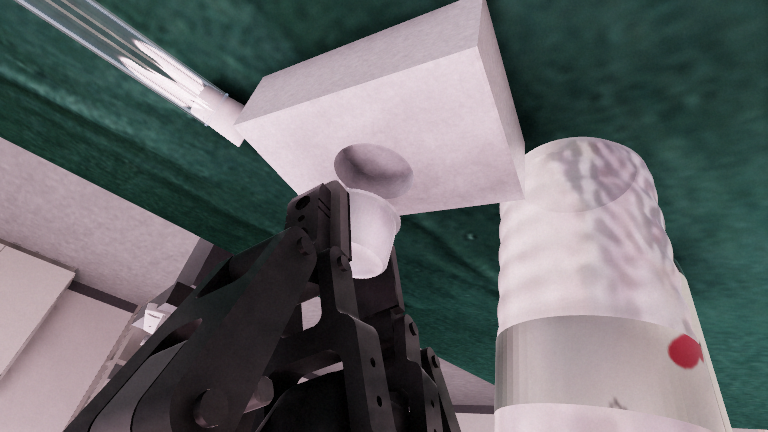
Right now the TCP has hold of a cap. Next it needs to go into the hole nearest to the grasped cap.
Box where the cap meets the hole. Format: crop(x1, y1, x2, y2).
crop(250, 110, 440, 300)
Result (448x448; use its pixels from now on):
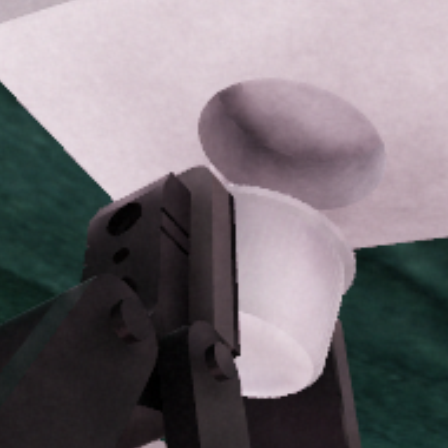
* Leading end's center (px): x=261, y=249
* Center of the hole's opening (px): x=291, y=149
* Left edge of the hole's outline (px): x=198, y=122
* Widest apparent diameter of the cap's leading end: 194 px
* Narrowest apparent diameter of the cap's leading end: 109 px
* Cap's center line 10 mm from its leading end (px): x=246, y=294
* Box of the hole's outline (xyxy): [198, 78, 386, 210]
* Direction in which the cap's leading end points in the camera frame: [0.21, -0.79, 0.58]
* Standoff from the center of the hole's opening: 19 mm
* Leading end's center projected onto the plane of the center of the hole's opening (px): x=284, y=168
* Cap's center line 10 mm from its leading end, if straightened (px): x=247, y=295

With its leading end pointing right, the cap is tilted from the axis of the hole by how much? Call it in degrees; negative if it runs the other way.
1.0

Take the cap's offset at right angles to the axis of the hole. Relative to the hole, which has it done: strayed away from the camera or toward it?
away
